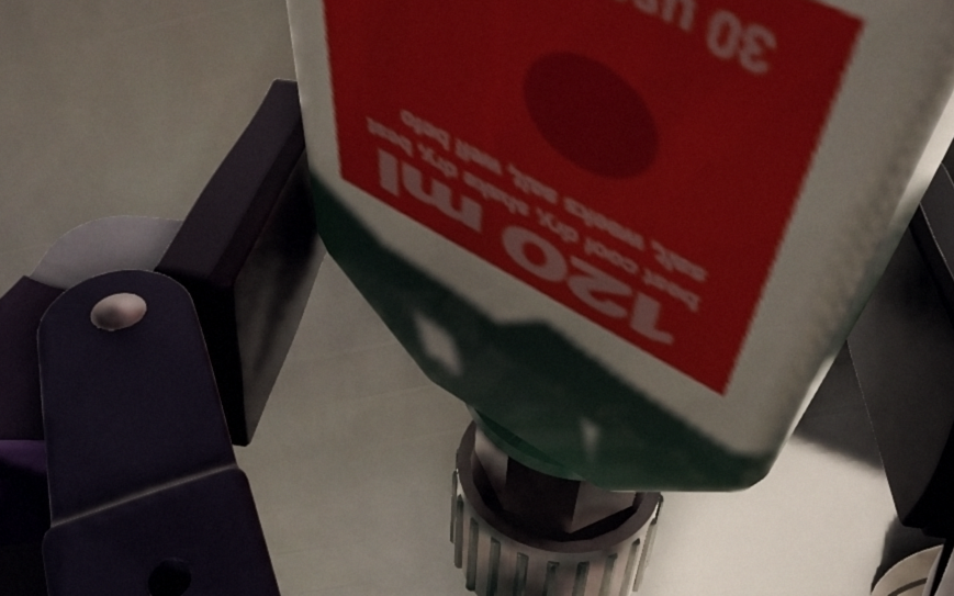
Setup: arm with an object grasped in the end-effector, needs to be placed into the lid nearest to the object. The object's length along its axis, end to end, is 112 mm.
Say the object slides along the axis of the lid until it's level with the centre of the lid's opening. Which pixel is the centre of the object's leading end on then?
x=559, y=473
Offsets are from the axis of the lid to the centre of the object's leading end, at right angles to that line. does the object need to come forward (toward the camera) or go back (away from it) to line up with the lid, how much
back, 1.6 mm
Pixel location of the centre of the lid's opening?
x=560, y=464
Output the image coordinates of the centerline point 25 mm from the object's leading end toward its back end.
x=580, y=353
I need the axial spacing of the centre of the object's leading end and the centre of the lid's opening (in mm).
5.7
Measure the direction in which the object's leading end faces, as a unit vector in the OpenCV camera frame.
[-0.07, 0.68, 0.73]
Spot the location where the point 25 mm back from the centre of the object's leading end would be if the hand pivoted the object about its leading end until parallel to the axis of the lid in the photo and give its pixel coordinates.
x=580, y=325
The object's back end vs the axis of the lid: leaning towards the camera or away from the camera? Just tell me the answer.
Towards
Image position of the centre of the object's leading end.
x=563, y=448
